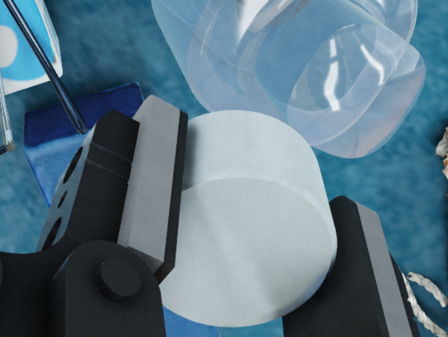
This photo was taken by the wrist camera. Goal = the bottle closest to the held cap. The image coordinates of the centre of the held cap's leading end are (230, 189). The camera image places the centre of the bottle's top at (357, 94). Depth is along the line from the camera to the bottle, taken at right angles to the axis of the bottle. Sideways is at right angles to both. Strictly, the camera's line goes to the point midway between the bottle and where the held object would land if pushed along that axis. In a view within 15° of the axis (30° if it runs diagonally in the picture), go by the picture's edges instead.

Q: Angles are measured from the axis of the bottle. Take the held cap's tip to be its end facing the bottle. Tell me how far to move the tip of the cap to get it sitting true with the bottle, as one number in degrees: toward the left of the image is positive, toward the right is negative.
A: 13°
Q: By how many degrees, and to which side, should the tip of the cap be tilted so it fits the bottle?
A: 13° to the left
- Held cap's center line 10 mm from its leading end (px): (232, 224)
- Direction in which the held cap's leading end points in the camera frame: [0.01, -0.53, 0.85]
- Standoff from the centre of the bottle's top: 4.8 mm
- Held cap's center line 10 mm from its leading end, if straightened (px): (245, 220)
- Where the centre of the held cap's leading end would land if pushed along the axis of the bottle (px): (224, 176)
